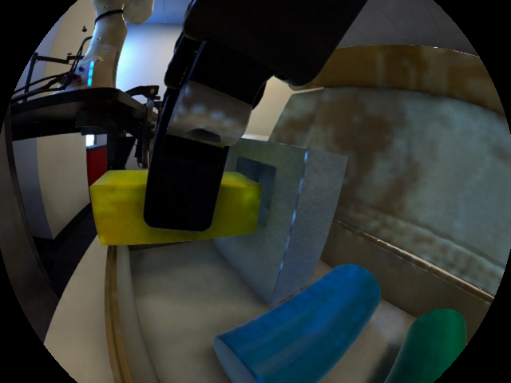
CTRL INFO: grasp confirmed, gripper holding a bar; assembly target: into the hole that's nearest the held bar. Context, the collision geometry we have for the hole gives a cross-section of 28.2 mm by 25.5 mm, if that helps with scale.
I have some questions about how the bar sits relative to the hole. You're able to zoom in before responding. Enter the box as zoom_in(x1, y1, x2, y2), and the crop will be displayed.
zoom_in(40, 70, 330, 360)
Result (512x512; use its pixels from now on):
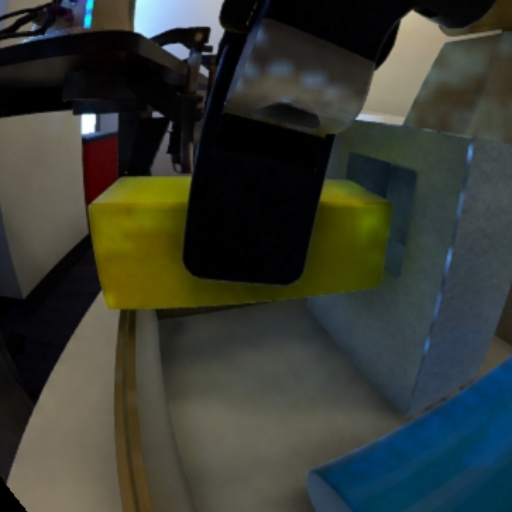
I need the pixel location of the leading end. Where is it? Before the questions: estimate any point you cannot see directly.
[364, 230]
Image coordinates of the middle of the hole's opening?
[371, 209]
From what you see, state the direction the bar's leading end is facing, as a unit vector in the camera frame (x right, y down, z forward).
[0.86, -0.01, 0.51]
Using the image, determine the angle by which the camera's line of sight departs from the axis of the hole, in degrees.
55
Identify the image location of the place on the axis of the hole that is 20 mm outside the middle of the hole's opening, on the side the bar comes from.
[296, 214]
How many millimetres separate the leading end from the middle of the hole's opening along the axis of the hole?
1.5 mm
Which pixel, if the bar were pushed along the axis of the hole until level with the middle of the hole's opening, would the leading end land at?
[369, 229]
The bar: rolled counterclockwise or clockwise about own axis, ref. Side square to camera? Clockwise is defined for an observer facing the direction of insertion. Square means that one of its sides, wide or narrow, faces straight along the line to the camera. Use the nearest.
Clockwise
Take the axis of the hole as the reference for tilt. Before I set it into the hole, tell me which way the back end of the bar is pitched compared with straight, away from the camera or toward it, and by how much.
Away from the camera by 6°
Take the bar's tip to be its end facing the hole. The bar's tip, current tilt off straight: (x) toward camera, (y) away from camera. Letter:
x
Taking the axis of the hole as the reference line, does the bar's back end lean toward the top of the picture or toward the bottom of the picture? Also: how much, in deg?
3° up
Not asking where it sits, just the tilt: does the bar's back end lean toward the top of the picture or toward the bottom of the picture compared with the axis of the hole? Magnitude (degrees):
3° up
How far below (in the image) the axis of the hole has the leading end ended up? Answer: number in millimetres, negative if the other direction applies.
+4.9
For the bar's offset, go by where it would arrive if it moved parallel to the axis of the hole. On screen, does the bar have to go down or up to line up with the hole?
Up
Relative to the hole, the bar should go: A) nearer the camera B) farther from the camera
A
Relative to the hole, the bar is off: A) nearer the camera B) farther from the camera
B
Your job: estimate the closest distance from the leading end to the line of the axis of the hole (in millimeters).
5.2
